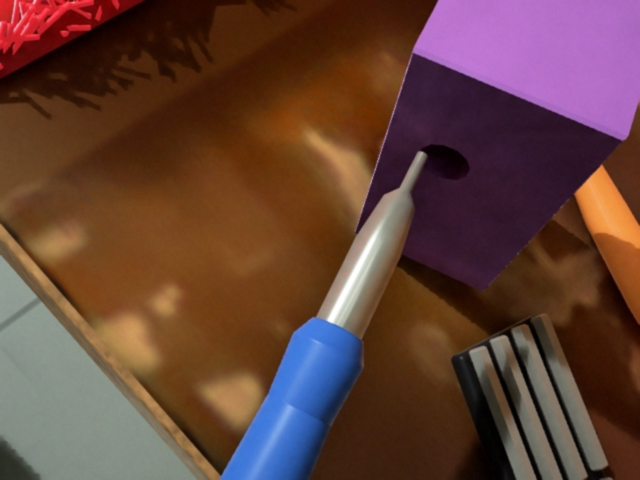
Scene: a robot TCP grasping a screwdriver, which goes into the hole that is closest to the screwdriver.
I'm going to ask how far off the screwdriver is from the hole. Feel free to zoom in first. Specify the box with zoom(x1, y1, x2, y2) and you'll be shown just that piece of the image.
zoom(280, 80, 570, 370)
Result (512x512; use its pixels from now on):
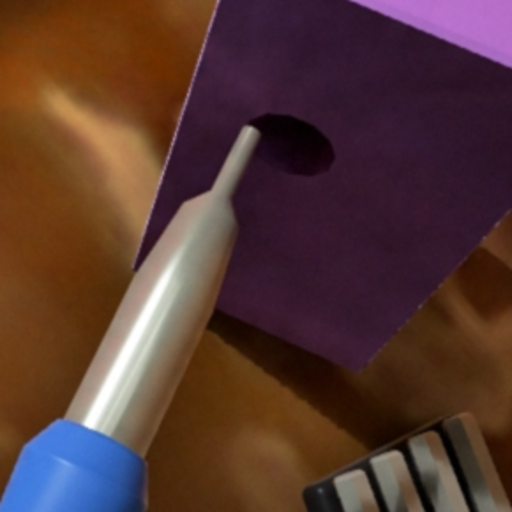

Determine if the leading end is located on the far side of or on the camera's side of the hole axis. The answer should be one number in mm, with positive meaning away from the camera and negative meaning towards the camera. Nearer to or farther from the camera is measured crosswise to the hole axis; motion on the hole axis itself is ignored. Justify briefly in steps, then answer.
Leading end at [251, 131], hole at [289, 145]
Gap along the axis ≈ 2.3 mm
Pushed straight in, it lands at [262, 110]
Its miss has a component of 21.6 px towards the camera
Scale that way ≈ 7.47 px/mm
Offset = 21.6 / 7.47 = 2.9 mm
=> -2.9

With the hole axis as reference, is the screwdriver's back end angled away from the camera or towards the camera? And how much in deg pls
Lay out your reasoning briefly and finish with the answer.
If it were straight, the screwdriver would be seen about 55° from end-on
It's seen about 64° from end-on
Its back end leans 64 - 55 = 9° away from the camera, so its leading end points towards the camera
=> Away, 9°

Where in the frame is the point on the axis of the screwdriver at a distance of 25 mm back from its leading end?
[115, 416]

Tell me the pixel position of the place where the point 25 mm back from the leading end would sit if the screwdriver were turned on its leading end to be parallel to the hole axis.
[123, 403]

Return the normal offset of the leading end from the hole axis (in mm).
4.3 mm
